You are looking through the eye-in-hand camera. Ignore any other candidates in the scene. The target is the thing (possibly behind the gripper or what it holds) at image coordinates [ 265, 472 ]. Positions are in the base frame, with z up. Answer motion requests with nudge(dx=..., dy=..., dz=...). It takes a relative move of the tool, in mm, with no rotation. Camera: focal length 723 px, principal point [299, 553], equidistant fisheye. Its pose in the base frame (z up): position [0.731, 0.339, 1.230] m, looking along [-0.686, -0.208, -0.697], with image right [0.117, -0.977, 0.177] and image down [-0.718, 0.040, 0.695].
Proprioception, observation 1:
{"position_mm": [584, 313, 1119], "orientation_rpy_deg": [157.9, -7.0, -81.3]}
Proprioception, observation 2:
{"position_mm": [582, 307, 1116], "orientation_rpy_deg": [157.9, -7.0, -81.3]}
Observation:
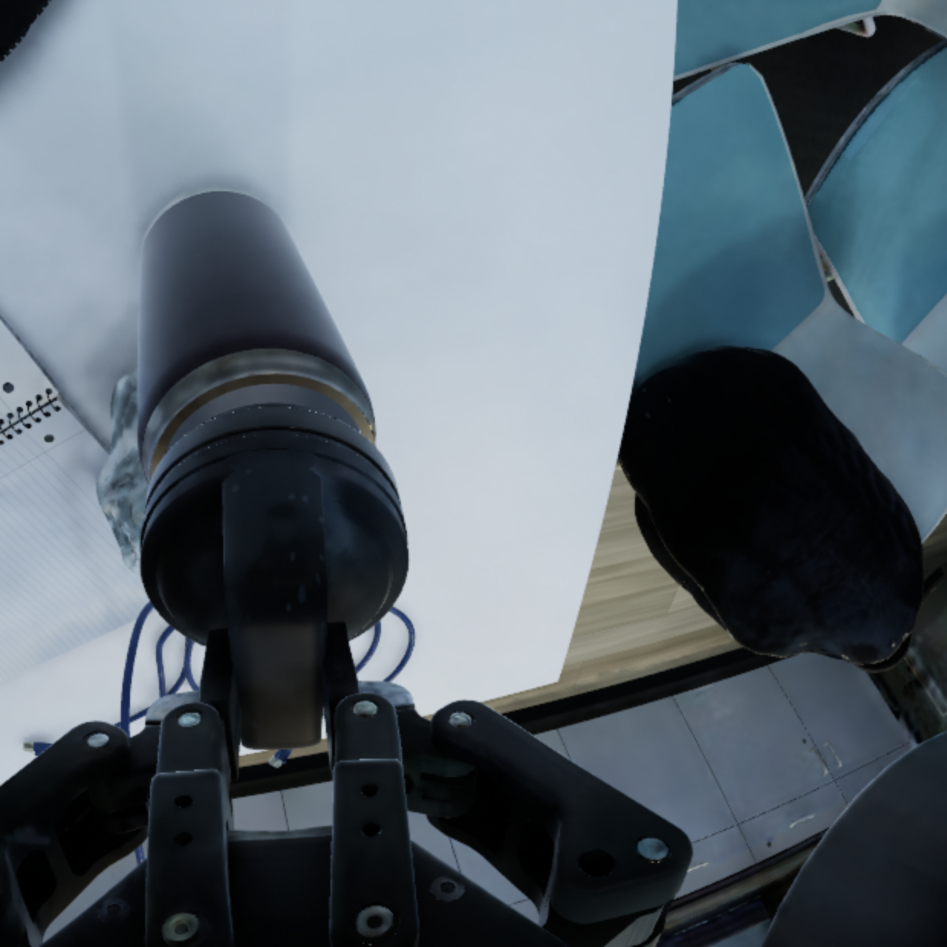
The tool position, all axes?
[582, 307, 1116]
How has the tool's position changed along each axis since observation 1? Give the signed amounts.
[-2, -6, -3]
